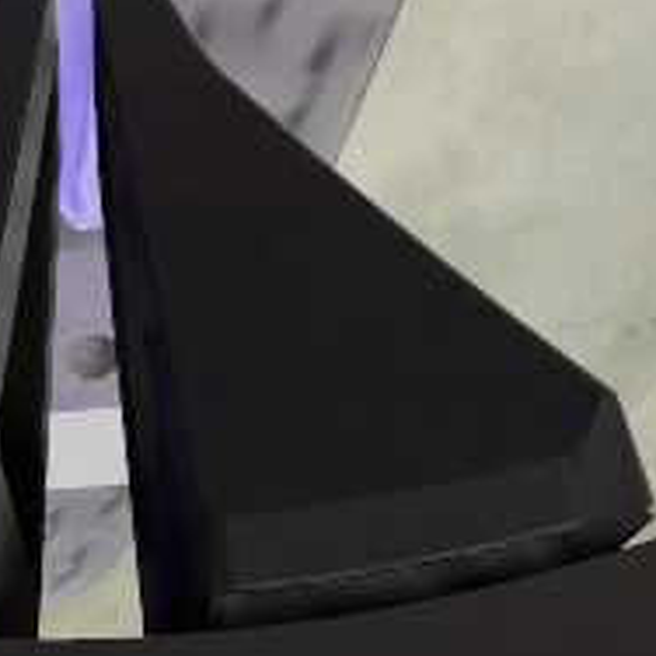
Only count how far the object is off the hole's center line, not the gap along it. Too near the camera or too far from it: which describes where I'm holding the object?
Too far from it.
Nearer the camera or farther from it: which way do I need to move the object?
Nearer the camera.
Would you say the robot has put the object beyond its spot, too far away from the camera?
Yes
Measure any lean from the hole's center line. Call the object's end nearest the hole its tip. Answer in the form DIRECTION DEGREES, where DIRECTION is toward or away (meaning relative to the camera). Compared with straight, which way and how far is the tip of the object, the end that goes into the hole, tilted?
toward 4
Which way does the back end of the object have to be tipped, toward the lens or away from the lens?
Toward the lens
